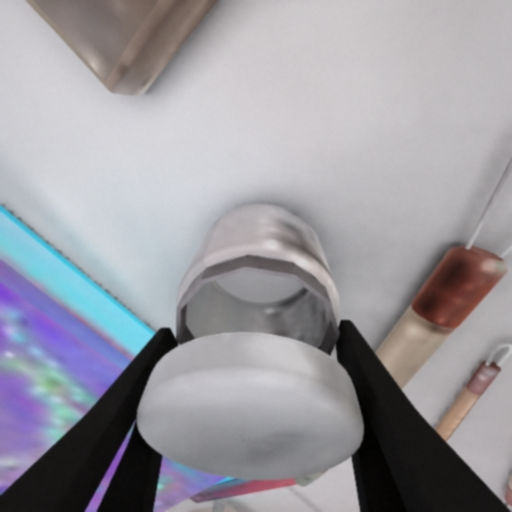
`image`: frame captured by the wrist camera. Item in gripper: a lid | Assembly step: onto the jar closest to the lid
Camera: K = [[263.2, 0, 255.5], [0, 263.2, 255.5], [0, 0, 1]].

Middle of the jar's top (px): (255, 336)
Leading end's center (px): (250, 400)
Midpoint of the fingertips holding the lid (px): (253, 332)
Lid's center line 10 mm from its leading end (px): (248, 437)
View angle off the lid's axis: 62°
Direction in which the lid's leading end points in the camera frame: [0.04, -0.55, 0.83]
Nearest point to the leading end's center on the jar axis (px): (253, 377)
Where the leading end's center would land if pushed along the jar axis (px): (253, 359)
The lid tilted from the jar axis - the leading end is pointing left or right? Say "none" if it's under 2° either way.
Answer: none
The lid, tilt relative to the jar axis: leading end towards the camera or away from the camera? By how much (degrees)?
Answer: 4° towards
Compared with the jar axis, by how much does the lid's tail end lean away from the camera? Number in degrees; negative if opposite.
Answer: 4
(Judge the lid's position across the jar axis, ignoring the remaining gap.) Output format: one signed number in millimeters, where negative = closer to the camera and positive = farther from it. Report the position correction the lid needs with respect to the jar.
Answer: -10.8
